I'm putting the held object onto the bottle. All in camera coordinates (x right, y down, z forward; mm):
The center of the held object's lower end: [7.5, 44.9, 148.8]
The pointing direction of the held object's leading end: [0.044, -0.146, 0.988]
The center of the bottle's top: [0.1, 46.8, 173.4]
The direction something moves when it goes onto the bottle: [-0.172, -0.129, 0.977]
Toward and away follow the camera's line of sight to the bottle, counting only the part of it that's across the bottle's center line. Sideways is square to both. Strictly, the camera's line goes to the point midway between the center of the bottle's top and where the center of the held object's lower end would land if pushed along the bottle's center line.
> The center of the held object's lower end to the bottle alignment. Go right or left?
Left

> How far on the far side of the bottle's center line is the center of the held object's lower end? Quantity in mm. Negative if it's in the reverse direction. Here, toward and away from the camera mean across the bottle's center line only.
-3

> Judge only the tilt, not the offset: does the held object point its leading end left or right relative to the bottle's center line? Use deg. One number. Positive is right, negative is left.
11.7
